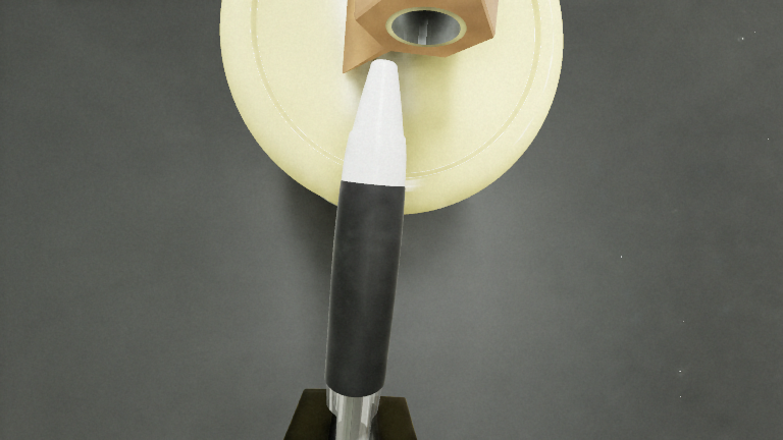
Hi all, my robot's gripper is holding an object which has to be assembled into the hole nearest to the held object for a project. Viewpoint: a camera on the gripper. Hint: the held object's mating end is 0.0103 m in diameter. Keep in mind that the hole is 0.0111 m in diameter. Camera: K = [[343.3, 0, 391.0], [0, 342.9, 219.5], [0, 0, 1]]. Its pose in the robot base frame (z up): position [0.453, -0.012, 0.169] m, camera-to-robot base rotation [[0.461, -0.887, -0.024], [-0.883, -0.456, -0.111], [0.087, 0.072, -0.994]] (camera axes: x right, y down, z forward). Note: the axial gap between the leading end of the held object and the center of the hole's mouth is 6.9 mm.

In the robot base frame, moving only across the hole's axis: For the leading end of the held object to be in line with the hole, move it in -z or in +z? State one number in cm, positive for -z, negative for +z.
0.2

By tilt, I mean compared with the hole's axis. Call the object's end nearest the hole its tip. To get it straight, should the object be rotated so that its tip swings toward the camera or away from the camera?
Away from the camera

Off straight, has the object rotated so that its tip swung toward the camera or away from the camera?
Toward the camera

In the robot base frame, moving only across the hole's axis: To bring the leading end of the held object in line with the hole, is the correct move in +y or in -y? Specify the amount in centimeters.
0.6 cm -y

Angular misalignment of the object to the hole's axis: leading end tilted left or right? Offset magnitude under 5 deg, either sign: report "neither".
neither

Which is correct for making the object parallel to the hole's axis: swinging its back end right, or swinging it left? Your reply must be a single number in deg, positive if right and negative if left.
1

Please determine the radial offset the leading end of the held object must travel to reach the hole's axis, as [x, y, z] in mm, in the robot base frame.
[2.5, -5.8, -2.1]

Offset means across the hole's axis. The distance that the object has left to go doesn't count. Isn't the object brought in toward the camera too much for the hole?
Yes

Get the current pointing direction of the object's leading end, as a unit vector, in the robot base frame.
[0.92, 0.38, 0.08]
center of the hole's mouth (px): (425, 29)
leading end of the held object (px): (384, 63)
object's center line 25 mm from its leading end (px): (369, 221)
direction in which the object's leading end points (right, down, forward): [0.10, -0.99, -0.14]
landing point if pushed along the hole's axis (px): (387, 17)
